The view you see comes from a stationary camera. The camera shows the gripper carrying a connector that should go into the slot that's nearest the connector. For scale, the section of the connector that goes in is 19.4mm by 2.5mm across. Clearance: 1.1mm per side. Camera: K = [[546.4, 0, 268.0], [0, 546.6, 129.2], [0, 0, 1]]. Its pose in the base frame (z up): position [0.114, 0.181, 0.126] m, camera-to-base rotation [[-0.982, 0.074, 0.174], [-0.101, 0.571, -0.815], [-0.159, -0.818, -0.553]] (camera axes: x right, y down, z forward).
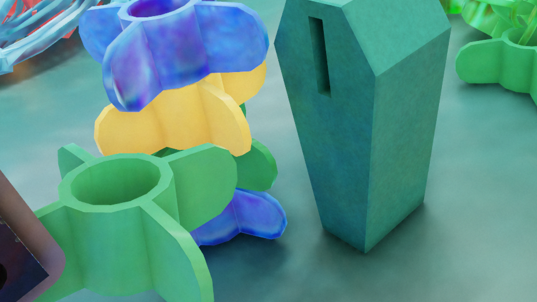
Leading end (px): (233, 170)
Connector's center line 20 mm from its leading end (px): (159, 204)
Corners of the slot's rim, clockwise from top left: (308, 15), (322, 19), (331, 98), (318, 93)
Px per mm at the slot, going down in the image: 4.1
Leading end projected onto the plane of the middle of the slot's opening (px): (327, 107)

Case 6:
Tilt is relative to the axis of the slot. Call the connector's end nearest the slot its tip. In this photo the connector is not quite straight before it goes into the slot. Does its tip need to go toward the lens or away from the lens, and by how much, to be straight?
Toward the lens, 7°

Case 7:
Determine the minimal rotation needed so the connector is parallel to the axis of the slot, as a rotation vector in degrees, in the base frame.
[-8, 7, -1]

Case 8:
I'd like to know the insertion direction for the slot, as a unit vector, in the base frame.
[-0.67, -0.74, 0.00]

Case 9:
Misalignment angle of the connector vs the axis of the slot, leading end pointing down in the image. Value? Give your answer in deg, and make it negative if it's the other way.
8

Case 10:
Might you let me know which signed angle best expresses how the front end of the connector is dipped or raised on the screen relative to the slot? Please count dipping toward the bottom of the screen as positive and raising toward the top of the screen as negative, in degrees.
+8°

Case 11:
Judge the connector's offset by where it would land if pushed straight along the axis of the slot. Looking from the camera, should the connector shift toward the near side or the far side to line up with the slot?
Near side

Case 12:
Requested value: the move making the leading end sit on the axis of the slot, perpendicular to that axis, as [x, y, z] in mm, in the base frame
[0.5, -0.5, 14.1]
